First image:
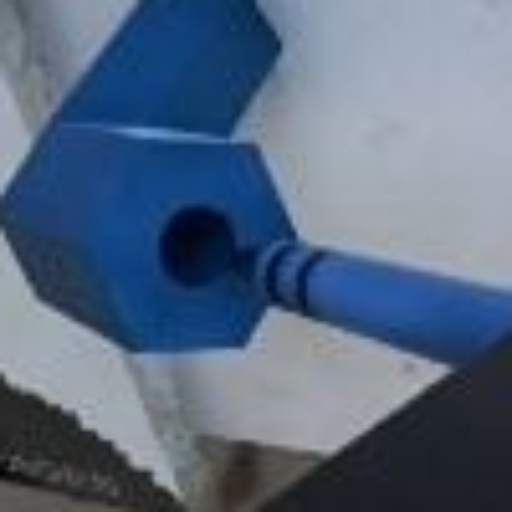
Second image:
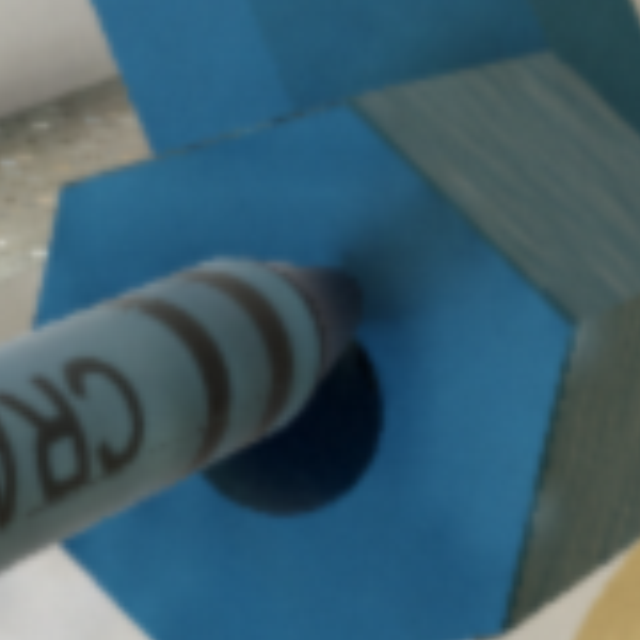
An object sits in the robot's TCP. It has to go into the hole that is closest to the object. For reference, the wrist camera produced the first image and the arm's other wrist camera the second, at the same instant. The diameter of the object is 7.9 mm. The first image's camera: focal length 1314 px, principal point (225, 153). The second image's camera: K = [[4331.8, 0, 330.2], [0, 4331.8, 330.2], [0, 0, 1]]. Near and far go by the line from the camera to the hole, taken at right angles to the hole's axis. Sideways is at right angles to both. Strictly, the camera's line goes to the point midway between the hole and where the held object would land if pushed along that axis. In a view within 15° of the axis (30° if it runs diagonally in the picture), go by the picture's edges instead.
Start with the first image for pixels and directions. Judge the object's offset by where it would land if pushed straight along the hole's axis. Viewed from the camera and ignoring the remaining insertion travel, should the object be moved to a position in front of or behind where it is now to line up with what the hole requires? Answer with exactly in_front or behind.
in_front
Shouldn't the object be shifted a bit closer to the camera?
Yes
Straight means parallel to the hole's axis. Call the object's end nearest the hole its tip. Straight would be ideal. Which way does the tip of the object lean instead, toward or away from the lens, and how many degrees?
Away from the lens, 3°
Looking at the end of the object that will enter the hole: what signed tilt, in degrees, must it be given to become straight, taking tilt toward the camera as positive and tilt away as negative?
3°
